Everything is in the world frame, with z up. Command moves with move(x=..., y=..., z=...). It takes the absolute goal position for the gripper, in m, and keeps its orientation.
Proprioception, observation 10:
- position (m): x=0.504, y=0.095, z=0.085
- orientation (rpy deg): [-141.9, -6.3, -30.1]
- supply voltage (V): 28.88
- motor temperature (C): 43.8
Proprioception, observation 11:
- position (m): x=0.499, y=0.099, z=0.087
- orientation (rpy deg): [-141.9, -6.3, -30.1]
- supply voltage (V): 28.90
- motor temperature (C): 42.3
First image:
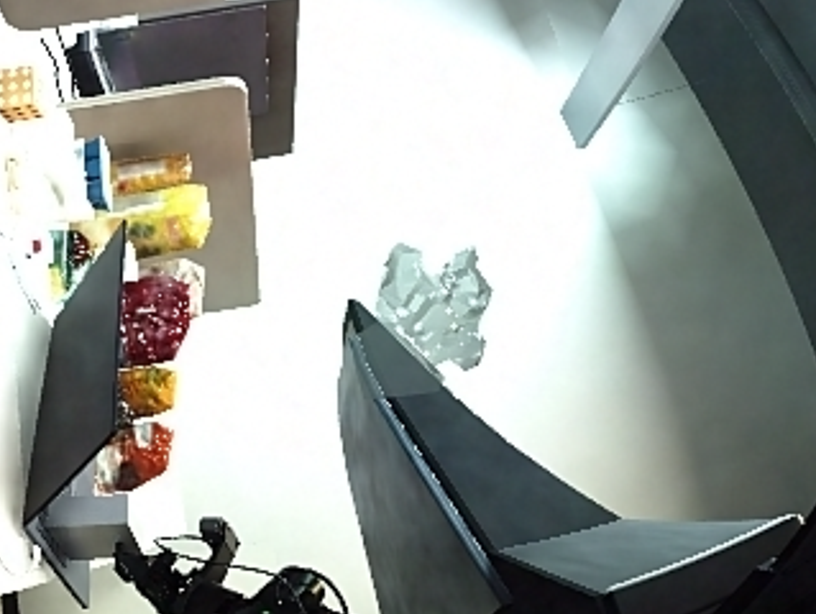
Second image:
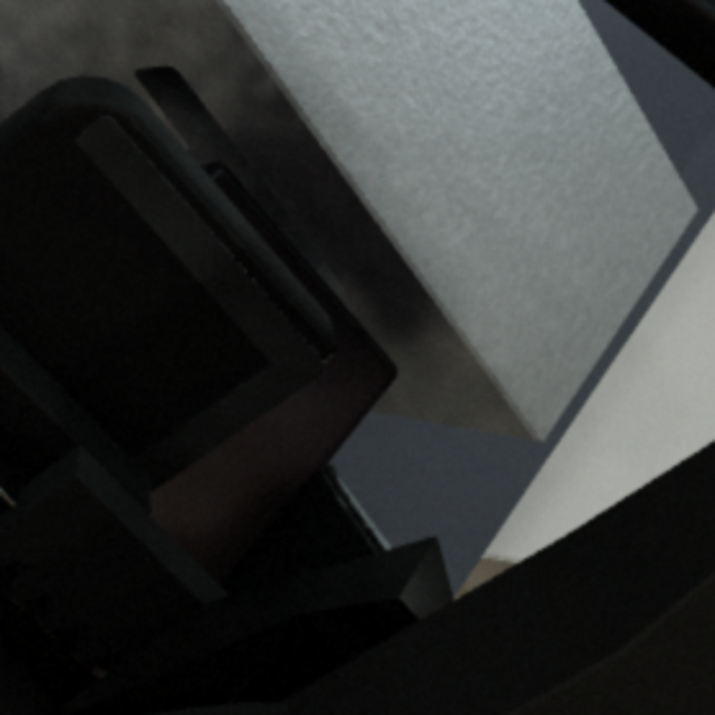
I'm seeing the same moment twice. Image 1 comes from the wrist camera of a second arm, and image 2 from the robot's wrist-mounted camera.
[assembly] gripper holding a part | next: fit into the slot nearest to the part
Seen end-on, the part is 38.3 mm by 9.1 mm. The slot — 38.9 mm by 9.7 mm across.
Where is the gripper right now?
x=0.499, y=0.099, z=0.087
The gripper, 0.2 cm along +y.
move(x=0.499, y=0.101, z=0.087)
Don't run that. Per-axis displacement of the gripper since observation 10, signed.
x=-0.005, y=0.004, z=0.002
